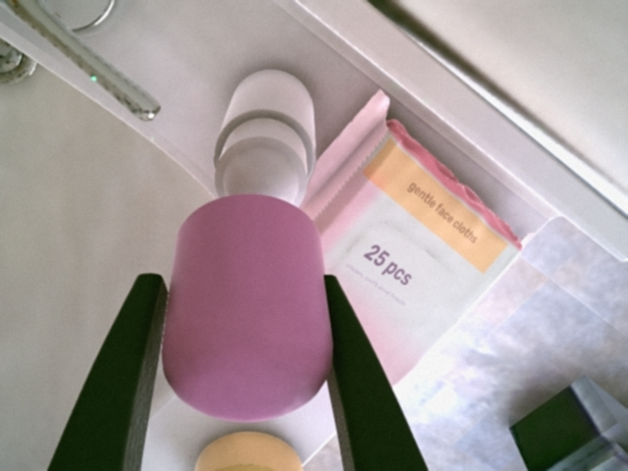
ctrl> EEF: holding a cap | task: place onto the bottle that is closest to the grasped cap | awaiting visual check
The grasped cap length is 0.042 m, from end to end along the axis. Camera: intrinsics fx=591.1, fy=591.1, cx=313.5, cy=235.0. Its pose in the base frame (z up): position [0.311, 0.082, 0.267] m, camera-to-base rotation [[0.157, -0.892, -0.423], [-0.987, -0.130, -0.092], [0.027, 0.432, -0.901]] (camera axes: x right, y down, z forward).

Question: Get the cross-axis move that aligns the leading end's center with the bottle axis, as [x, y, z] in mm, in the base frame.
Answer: [0.2, -0.3, 0.0]
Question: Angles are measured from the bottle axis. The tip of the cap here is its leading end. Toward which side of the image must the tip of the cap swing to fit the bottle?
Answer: Right
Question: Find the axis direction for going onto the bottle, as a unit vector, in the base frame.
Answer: [0.00, 0.00, -1.00]
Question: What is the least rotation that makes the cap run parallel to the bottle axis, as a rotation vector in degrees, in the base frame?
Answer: [-5, 16, 0]
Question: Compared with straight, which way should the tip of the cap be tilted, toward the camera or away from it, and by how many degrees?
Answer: Away from the camera, 15.7°
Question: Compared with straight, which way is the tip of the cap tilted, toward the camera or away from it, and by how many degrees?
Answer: Toward the camera, 15.7°
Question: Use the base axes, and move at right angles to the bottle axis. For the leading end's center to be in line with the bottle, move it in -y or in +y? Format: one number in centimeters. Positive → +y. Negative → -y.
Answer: -0.03
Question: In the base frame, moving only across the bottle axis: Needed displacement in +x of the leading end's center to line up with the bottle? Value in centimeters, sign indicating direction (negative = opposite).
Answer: 0.02
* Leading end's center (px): (249, 250)
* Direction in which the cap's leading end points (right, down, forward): [-0.07, -0.67, 0.74]
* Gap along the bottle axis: 3.80 cm
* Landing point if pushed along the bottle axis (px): (258, 194)
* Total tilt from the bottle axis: 16.7 deg
